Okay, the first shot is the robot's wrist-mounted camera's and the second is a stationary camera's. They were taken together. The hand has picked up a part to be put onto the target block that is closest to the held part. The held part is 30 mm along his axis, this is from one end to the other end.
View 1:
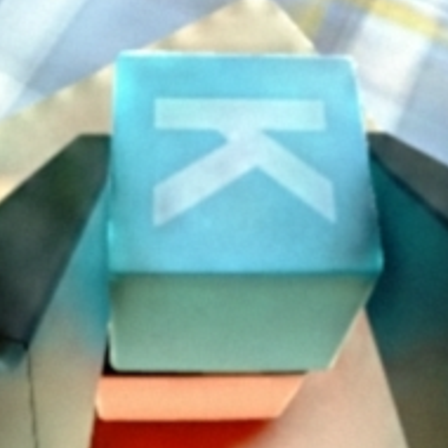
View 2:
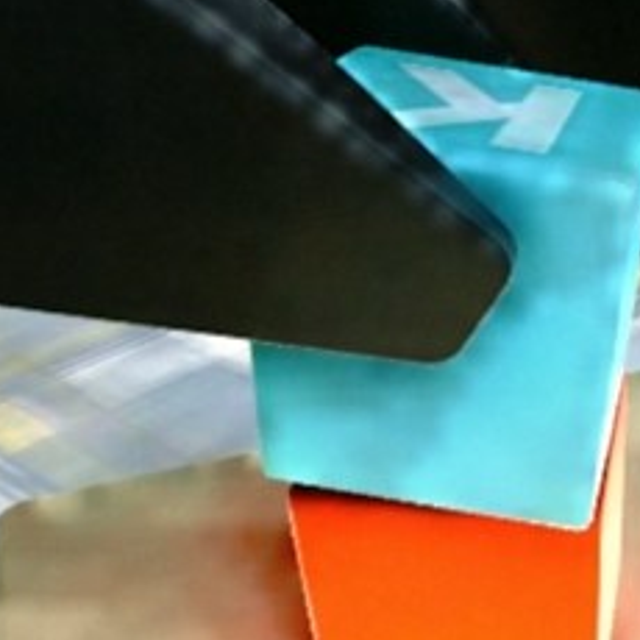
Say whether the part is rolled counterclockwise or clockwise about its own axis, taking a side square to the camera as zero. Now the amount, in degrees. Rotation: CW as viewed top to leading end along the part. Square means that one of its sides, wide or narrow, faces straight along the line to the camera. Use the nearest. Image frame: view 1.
Counterclockwise, 10°

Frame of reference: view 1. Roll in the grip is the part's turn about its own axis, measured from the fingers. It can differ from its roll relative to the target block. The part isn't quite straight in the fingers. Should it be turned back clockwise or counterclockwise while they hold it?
It should be turned back counterclockwise, 2 degrees.

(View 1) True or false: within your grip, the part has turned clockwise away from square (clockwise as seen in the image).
True

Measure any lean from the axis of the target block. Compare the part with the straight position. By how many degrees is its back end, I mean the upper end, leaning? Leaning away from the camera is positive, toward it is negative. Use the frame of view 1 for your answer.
+6°
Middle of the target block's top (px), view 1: [199, 275]
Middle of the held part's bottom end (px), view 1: [220, 274]
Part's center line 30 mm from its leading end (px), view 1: [241, 155]
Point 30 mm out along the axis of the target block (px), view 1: [215, 182]
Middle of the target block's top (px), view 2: [473, 420]
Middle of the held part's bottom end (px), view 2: [462, 421]
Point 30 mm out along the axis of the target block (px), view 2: [454, 116]
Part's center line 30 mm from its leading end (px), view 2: [476, 110]
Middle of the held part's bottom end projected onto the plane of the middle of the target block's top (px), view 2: [463, 434]
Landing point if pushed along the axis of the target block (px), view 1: [219, 278]

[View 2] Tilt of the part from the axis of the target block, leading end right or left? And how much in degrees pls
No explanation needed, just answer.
Left, 6°

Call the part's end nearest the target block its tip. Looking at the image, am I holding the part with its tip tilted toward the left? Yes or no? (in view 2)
Yes
